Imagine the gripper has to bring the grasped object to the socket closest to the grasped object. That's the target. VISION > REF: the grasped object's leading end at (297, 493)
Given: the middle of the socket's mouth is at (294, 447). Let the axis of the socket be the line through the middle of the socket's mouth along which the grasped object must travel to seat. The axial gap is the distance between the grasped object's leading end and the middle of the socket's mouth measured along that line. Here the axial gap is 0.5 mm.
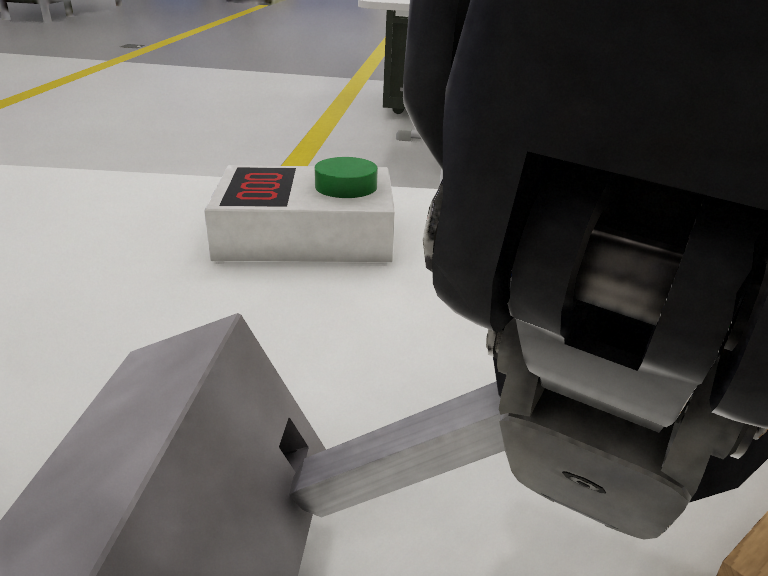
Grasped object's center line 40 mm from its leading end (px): (469, 427)
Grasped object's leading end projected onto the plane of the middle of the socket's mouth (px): (295, 494)

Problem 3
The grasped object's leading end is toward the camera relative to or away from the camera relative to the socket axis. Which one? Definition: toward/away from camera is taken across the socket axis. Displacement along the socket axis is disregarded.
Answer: Toward

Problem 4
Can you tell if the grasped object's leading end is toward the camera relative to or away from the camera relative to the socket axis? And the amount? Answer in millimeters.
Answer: Toward, 4.0 mm

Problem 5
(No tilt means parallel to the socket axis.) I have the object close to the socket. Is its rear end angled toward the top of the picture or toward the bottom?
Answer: Top

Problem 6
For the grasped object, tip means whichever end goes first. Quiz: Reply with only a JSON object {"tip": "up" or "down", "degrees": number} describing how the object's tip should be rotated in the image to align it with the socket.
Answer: {"tip": "up", "degrees": 6}

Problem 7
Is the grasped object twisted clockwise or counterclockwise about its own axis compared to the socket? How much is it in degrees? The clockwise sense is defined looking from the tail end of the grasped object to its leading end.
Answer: Counterclockwise, 3°

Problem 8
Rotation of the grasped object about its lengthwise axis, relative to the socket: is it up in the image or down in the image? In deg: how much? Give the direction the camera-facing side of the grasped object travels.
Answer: Down, 3°

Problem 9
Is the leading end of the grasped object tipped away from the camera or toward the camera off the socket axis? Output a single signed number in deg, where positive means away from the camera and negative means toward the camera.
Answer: 3
